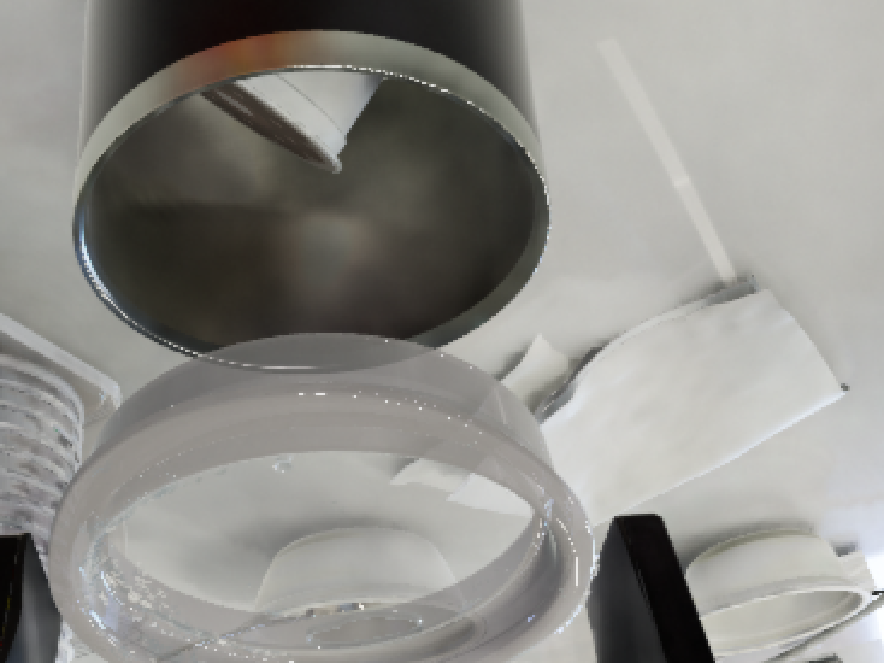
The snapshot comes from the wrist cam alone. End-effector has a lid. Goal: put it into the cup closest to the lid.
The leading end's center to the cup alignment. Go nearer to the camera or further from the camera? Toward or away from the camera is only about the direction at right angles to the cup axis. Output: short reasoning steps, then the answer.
Leading end at (321, 502), cup at (312, 248)
Gap along the axis ≈ 40.0 mm
Pushed straight in, it lands at (312, 291)
Its miss has a component of 42.9 px further from the camera
Scale that way ≈ 3.64 px/mm
Offset = 42.9 / 3.64 = 11.8 mm
So: Nearer

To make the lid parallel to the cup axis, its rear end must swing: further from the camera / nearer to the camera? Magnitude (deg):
12° further
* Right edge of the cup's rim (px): (539, 243)
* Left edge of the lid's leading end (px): (90, 513)
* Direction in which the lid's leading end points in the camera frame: [-0.06, -0.79, 0.61]
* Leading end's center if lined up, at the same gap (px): (321, 468)
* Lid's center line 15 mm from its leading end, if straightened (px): (325, 595)
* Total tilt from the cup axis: 12°
